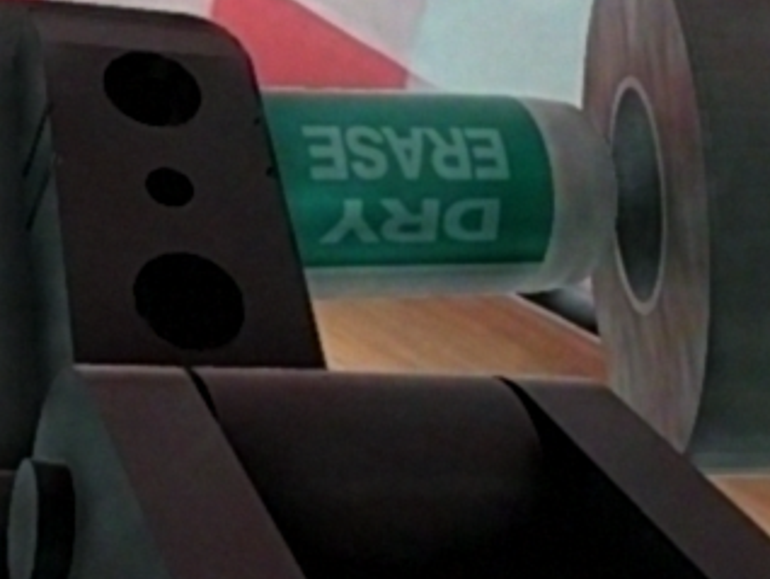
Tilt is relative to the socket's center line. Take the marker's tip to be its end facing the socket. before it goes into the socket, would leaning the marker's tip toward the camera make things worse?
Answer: no
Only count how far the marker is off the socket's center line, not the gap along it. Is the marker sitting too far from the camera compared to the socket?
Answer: Yes
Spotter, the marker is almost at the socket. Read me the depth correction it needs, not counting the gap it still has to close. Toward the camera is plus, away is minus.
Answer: +4.6 mm
